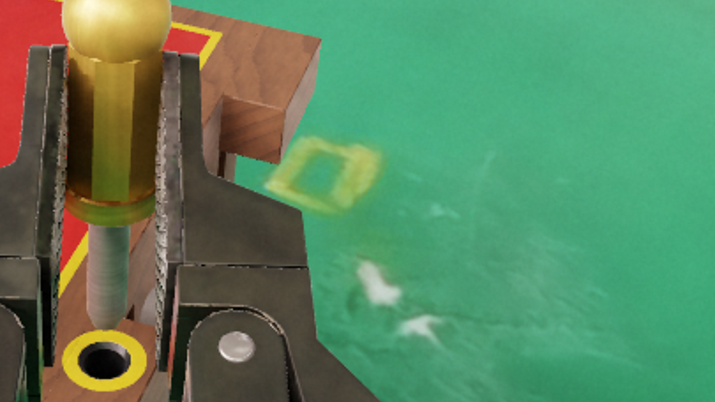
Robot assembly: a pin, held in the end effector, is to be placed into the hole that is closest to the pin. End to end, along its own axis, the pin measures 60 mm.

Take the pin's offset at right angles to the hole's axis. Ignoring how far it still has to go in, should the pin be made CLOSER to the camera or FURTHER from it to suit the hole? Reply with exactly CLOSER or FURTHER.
CLOSER

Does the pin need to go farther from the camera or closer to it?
Closer to the camera, by 2.6 mm.

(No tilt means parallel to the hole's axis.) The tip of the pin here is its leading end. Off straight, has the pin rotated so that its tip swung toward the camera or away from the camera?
Toward the camera

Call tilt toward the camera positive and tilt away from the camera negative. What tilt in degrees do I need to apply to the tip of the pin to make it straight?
-2°

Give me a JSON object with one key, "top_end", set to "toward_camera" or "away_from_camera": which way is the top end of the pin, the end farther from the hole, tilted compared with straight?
{"top_end": "away_from_camera"}
